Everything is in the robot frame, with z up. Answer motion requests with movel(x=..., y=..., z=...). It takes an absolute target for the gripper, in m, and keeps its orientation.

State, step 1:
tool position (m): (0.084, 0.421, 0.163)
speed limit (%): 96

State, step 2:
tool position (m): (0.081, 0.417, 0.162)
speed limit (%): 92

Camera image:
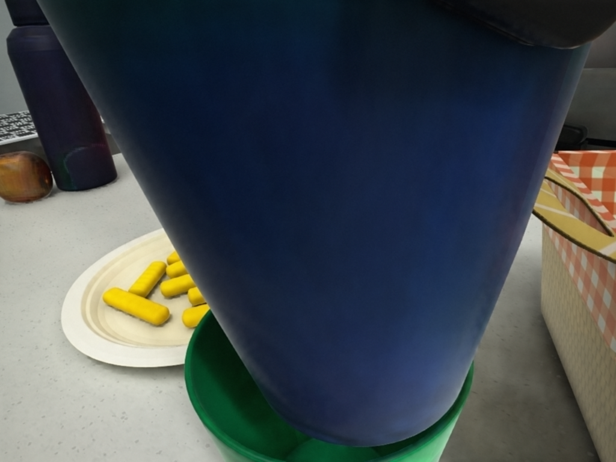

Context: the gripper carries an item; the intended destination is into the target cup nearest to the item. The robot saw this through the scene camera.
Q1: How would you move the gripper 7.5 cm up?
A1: movel(x=0.081, y=0.417, z=0.237)
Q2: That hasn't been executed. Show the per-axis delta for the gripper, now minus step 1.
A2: (-0.003, -0.004, -0.001)
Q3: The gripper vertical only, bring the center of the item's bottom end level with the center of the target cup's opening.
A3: movel(x=0.081, y=0.417, z=0.158)
